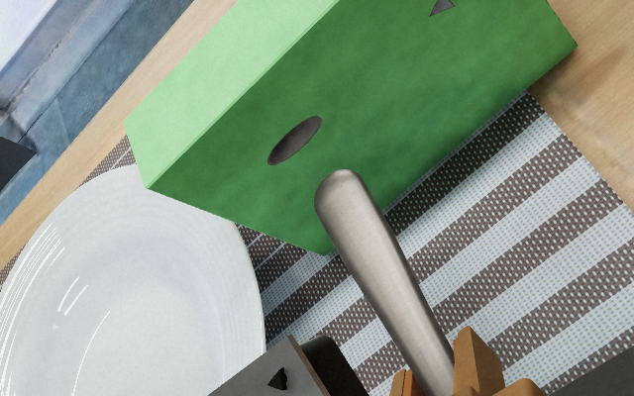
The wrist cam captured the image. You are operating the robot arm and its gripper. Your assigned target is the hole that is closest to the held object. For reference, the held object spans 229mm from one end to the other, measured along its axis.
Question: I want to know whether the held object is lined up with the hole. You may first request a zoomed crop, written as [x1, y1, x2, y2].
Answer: [170, 50, 510, 390]
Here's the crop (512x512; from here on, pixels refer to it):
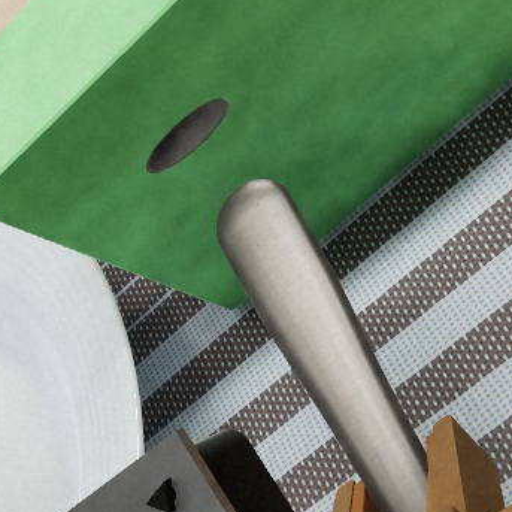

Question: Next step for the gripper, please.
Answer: Tilt the held object's back end 8° toward the camera, pivoting on its leading end. Shift the held object 4 mm left and 4 mm toward the camera. Then guide it straight in.
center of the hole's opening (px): (186, 136)
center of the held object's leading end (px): (237, 189)
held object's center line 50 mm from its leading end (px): (346, 387)
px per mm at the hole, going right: 4.5
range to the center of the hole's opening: 23.9 cm
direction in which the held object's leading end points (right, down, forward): [-0.42, -0.79, 0.45]
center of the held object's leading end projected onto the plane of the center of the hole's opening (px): (209, 136)
